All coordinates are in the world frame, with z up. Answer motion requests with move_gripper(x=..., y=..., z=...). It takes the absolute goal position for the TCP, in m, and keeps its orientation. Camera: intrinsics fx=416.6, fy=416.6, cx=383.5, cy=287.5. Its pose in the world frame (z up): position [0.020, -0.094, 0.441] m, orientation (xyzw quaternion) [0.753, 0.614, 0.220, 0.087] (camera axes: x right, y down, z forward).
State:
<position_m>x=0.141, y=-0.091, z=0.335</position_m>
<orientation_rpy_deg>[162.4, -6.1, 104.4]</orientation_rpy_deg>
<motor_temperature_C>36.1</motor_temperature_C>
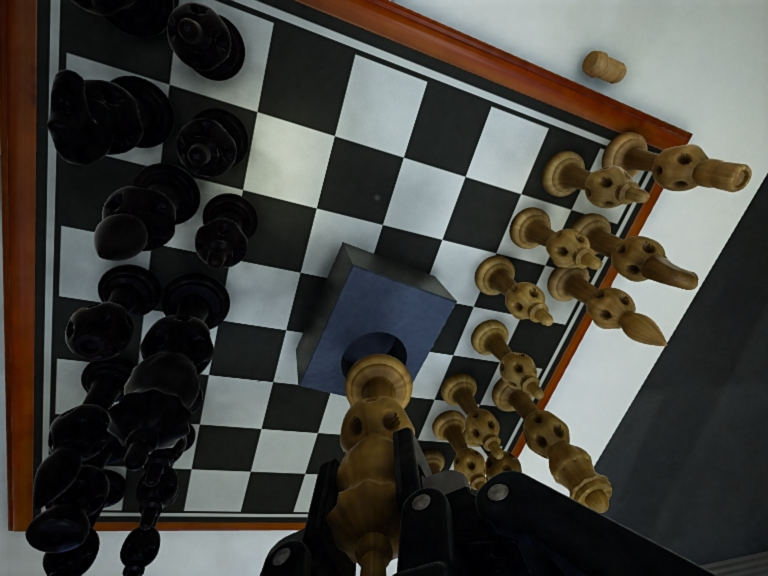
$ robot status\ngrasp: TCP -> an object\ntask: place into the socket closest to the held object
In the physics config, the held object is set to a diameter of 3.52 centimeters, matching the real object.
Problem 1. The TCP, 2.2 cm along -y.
move_gripper(x=0.141, y=-0.113, z=0.335)
